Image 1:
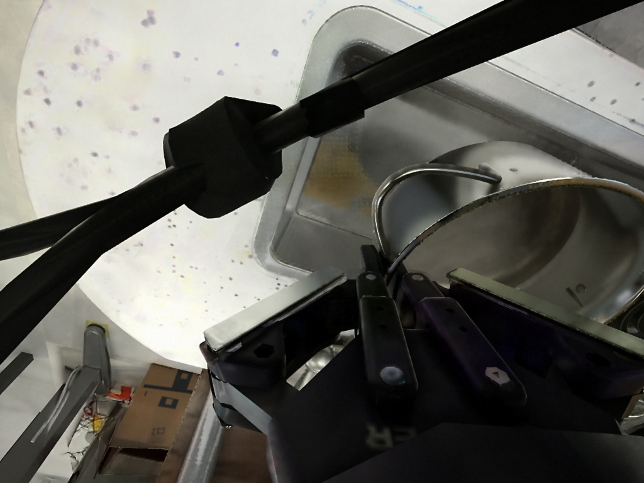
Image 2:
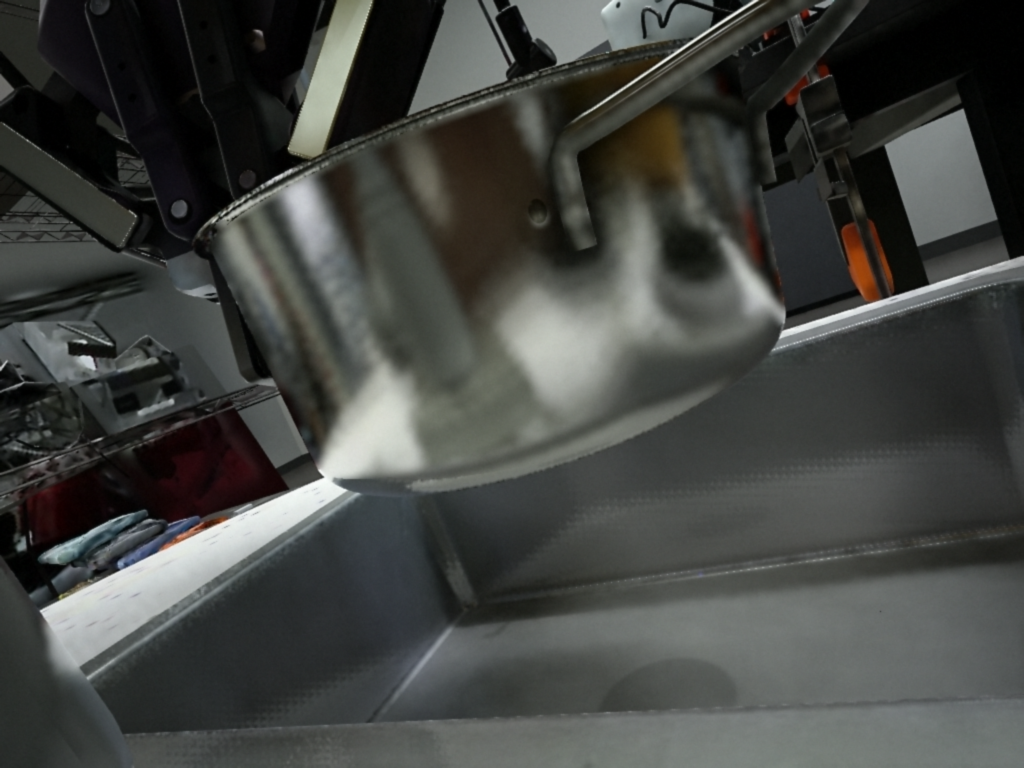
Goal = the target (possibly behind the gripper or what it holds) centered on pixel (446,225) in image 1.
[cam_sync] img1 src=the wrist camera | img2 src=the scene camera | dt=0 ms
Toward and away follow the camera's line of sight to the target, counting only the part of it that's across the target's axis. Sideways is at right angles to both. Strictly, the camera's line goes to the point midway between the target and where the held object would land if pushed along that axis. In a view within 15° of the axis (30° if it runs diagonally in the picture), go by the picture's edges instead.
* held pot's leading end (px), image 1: (461, 226)
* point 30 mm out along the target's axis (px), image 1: (460, 250)
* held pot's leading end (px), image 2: (550, 405)
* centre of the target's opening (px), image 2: (566, 480)
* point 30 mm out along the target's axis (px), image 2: (520, 367)
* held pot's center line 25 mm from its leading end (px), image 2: (519, 313)
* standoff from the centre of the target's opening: 17.1 mm
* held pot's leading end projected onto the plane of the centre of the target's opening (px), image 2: (574, 465)
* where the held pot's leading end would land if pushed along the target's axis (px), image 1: (453, 213)

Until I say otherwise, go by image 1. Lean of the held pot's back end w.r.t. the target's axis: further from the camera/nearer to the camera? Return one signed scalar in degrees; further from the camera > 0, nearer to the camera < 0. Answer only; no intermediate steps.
+5

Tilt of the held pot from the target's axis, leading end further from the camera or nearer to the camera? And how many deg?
5 degrees nearer

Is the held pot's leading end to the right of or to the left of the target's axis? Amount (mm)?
8.1 mm right

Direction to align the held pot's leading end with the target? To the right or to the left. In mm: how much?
8.1 mm left

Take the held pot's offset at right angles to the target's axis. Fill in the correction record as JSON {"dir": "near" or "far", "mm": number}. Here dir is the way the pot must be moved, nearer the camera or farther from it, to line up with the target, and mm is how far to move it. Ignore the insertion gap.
{"dir": "far", "mm": 7.1}

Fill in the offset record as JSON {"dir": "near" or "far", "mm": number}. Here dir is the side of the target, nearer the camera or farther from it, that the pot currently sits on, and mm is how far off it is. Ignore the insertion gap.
{"dir": "near", "mm": 7.1}

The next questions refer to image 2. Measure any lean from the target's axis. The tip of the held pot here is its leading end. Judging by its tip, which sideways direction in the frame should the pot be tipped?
Right

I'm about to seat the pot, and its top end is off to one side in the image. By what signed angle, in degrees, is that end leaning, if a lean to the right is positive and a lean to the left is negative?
3°
